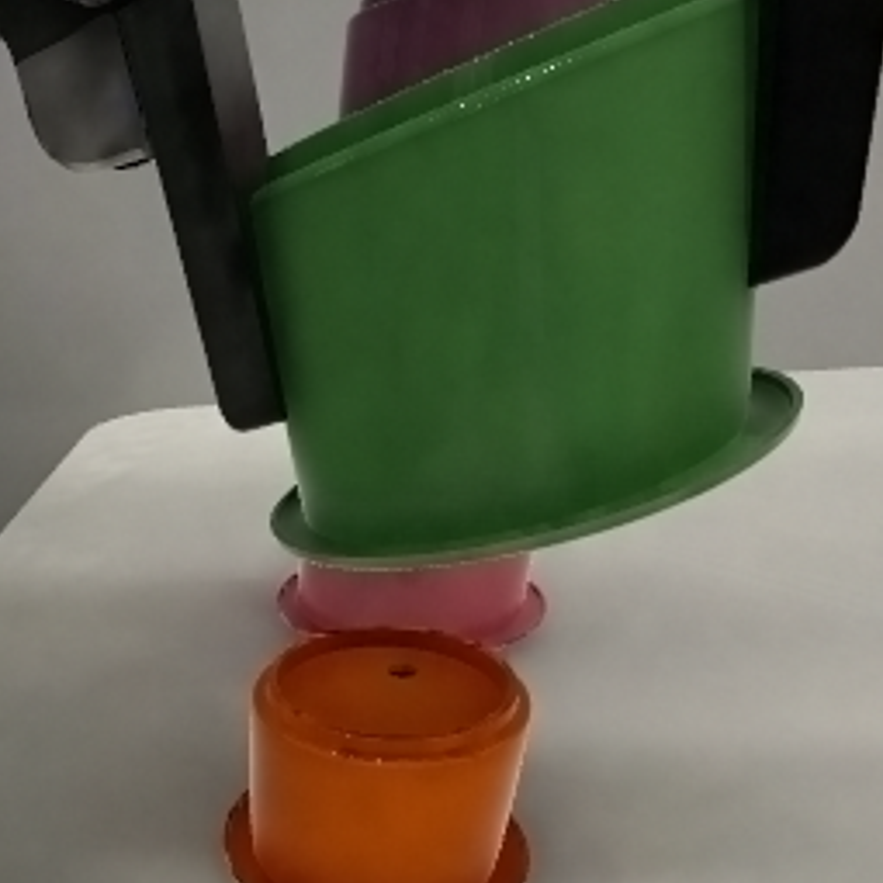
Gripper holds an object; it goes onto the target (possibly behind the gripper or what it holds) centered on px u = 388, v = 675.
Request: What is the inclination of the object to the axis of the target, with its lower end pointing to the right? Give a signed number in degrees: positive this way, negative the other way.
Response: 14

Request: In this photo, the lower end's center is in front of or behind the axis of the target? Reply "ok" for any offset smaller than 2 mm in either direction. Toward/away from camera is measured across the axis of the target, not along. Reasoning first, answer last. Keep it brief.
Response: Lower end at (502, 471), target at (388, 675)
Gap along the axis ≈ 31.2 mm
Pushed straight on, it lands at (461, 703)
Its miss has a component of 21.5 px toward the viewer
Scale that way ≈ 3.3 px/mm
Offset = 21.5 / 3.3 = 6.5 mm
Answer: in front
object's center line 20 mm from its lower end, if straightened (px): (539, 267)
